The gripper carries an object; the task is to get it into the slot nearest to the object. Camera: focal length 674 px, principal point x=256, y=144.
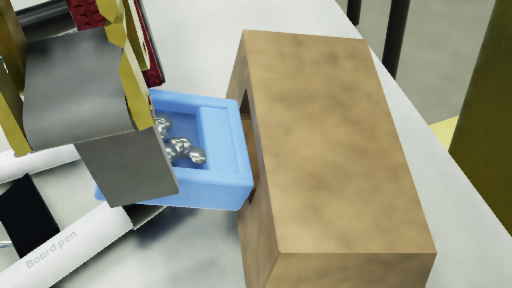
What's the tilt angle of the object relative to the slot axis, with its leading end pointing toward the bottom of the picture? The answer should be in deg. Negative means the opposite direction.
4
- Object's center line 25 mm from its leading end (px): x=175, y=147
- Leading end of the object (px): x=239, y=154
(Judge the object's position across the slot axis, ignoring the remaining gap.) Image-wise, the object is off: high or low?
Low
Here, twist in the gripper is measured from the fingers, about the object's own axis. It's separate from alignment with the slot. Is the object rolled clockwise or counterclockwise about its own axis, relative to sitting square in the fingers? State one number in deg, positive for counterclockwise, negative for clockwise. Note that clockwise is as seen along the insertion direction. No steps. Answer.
-1
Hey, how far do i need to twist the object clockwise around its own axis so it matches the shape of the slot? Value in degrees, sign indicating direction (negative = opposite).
1
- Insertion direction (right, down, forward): [0.97, 0.04, 0.24]
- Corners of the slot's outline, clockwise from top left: x=246, y=85, x=260, y=177, x=249, y=207, x=236, y=118
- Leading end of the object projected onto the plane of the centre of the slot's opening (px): x=246, y=154
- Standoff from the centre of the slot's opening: 3 mm
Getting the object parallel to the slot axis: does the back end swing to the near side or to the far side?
Far side
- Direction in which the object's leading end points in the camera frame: [0.93, 0.10, 0.36]
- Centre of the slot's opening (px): x=247, y=145
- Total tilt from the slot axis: 8 degrees
